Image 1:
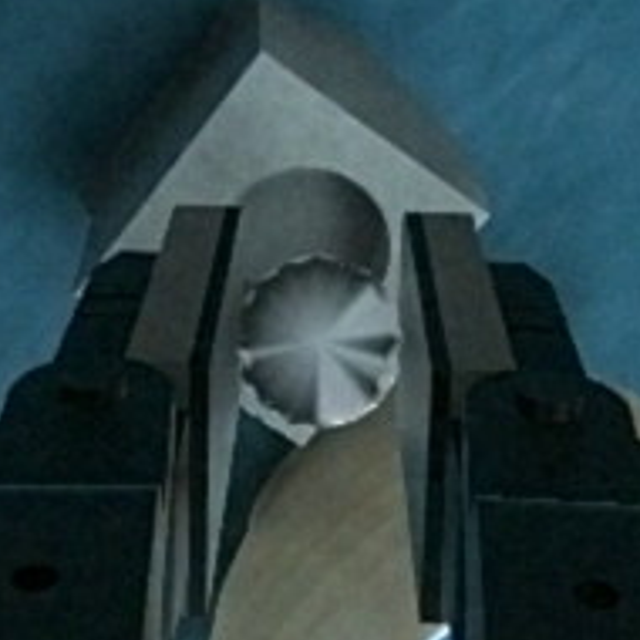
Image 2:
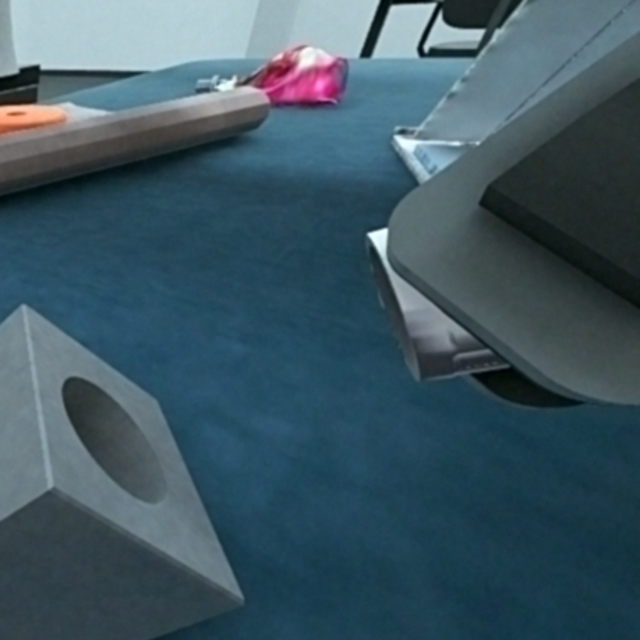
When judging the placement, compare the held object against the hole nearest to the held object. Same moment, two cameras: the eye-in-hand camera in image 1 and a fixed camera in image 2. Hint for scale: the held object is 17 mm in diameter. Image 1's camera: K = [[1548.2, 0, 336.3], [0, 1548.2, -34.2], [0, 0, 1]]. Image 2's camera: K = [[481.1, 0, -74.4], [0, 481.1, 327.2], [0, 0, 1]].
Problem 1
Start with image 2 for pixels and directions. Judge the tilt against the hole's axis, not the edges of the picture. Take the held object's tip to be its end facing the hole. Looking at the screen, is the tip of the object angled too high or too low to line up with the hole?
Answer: Too high
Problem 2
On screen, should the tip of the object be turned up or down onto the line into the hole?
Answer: down
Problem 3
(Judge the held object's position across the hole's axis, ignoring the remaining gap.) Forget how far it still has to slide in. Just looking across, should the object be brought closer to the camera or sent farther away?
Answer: farther away
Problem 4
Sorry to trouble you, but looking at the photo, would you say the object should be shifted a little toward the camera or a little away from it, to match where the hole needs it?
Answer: away
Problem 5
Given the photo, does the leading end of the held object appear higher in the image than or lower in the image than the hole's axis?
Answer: Lower
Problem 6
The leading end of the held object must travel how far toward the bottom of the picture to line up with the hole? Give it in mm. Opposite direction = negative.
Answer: -4.6
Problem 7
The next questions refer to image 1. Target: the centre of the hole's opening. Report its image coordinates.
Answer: [304, 250]
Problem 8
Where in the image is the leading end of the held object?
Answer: [320, 339]
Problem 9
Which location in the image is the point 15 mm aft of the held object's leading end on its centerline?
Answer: [319, 341]
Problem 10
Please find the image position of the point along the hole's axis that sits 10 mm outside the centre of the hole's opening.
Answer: [306, 281]
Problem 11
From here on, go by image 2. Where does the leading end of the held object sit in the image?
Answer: [390, 306]
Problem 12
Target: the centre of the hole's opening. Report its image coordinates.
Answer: [114, 435]
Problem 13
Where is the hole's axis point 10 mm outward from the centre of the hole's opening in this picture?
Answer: [168, 399]
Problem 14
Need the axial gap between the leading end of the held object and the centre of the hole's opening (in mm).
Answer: 36.0 mm
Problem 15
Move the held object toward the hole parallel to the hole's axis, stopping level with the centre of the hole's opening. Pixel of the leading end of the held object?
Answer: [131, 462]
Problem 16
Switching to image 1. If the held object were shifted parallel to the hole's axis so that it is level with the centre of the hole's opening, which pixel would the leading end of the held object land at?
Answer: [307, 215]
